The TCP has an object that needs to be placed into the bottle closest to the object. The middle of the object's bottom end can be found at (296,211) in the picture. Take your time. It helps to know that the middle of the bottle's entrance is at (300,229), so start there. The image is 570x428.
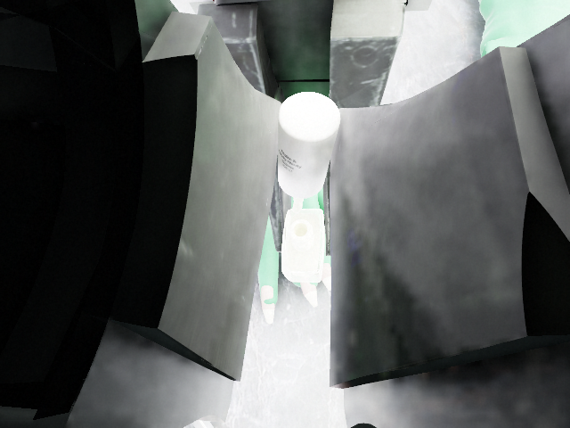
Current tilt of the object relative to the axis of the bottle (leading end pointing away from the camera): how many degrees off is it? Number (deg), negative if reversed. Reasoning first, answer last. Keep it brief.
If it were straight, the object would be seen about 25° from end-on
It's seen about 24° from end-on
Its rear end leans 25 - 24 = 1° towards the camera, so its leading end points away from the camera
Answer: 1
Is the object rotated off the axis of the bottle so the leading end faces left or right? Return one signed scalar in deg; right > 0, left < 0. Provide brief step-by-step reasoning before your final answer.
Leading end at (296,211)
50 mm back along its center line: (306,134)
If it were straight, that would be at (281,133)
The difference has a component of 24.2 px right
At about 3.72 px/mm, that's 24.2 / 3.72 = 6.5 mm
Its rear end leans asin(6.5 / 50) = 7° that way, so its leading end points left
Answer: -7
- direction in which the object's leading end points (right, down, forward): [-0.02, 0.40, 0.92]
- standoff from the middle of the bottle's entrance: 21.4 mm
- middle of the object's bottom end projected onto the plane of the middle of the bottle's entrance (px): (300,230)
